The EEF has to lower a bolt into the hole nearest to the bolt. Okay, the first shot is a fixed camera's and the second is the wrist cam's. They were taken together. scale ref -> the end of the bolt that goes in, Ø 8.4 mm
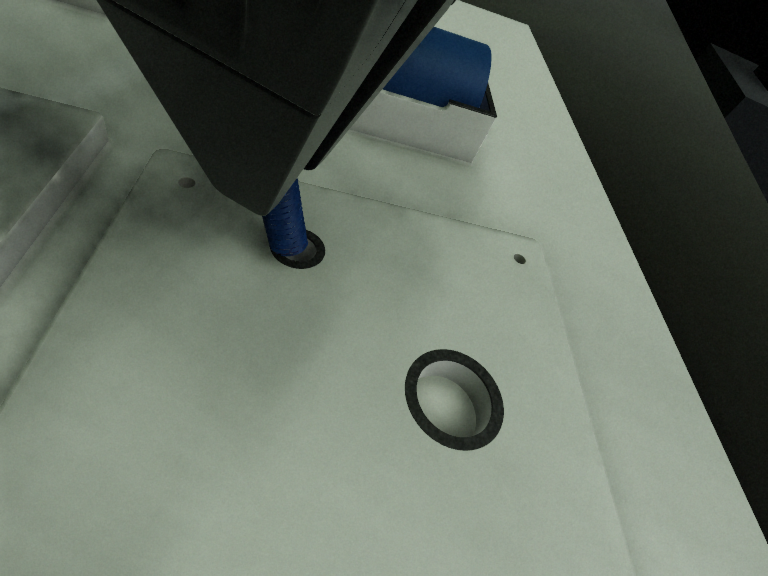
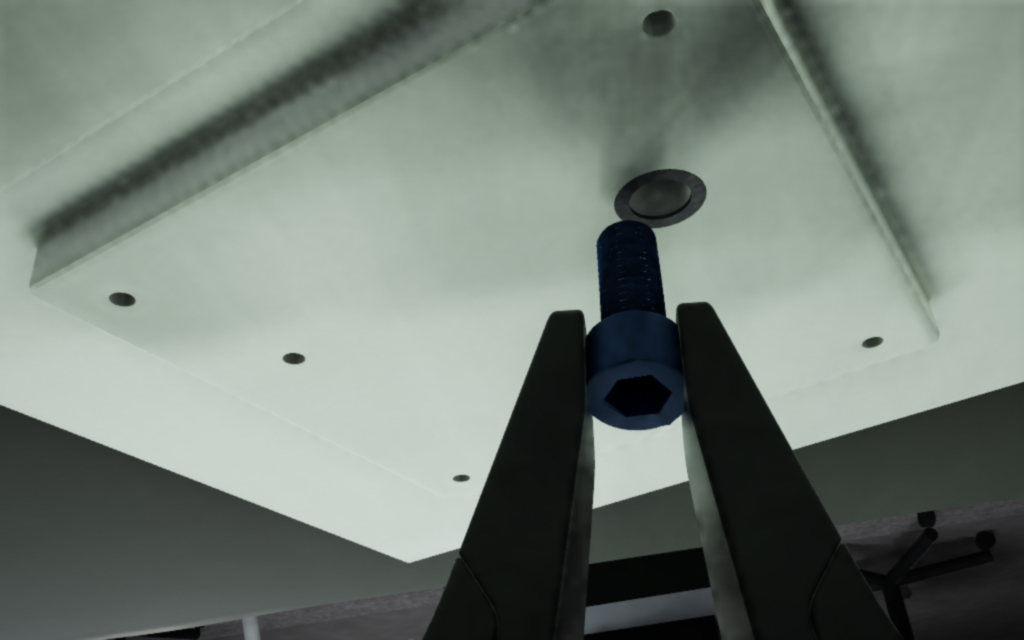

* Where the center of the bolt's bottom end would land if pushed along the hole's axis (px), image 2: (620, 207)
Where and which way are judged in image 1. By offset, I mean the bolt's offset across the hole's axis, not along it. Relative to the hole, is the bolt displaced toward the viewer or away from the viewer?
Toward the viewer
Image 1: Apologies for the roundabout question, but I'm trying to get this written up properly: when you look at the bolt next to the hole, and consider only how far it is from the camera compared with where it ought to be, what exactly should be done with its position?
Move it farther from the camera
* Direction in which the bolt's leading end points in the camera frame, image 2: [0.05, -0.68, 0.73]
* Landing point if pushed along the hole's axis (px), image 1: (285, 262)
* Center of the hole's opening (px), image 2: (660, 200)
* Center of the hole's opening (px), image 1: (298, 247)
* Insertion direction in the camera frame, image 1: [-0.28, 0.59, 0.75]
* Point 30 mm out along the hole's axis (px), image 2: (697, 387)
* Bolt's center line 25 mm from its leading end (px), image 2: (634, 371)
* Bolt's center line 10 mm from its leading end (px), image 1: (281, 207)
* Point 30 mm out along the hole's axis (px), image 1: (319, 139)
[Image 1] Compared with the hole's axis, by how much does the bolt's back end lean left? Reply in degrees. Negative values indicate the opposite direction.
16
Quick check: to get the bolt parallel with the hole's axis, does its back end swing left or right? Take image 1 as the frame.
Right
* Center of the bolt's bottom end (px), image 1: (288, 244)
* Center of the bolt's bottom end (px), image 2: (626, 241)
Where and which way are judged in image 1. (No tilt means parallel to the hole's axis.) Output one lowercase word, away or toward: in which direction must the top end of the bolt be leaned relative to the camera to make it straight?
toward
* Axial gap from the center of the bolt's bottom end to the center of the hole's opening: 6 mm
